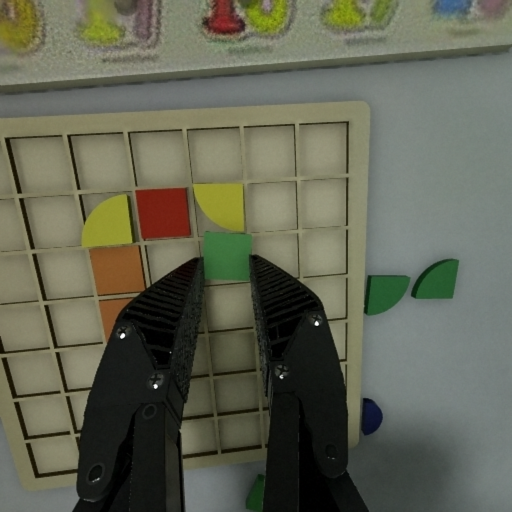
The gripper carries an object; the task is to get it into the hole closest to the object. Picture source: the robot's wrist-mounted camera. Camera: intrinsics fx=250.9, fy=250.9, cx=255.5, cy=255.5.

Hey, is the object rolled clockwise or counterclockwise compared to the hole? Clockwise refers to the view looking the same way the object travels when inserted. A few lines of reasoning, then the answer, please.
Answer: Across its leading end, its midline runs from (204, 254) to (250, 257)
Matched to the hole, that would run from (204, 257) to (250, 253)
So it's rolled about 8° clockwise
Answer: clockwise
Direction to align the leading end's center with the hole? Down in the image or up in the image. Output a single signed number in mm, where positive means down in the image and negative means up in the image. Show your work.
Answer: Leading end at (227, 255), hole at (224, 262)
Gap along the axis ≈ 2.0 mm
Pushed straight in, it lands at (227, 255)
Its miss has a component of 7.3 px up in the image
Scale that way ≈ 1.68 px/mm
Offset = 7.3 / 1.68 = 4.3 mm
Answer: 4.3
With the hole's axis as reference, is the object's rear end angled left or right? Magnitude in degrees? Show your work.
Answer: Leading end at (227, 255)
10 mm back along its center line: (226, 258)
If it were straight, that would be at (226, 259)
The difference has a component of 0.4 px left
At about 1.87 px/mm, that's 0.4 / 1.87 = 0.2 mm
Its rear end leans asin(0.2 / 10) = 1° that way, so its leading end points right
Answer: 1 degree left
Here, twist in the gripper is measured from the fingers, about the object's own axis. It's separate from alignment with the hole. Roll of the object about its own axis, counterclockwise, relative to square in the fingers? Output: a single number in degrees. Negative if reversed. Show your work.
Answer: Across its leading end, its midline runs from (204, 254) to (250, 257)
Square in the fingers, that would run from (204, 256) to (250, 254)
So it's rolled about 6° clockwise
Answer: -6
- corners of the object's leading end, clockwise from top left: (205, 231), (251, 234), (248, 279), (203, 276)
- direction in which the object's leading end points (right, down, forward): [-0.06, -0.16, 0.99]
